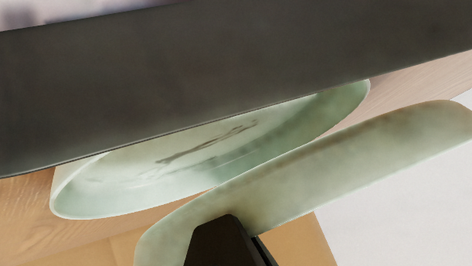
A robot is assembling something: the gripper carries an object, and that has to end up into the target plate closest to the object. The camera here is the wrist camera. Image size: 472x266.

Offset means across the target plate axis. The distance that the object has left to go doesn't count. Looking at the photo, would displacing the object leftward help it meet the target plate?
Yes

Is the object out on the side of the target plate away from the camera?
No

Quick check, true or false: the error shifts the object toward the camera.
True
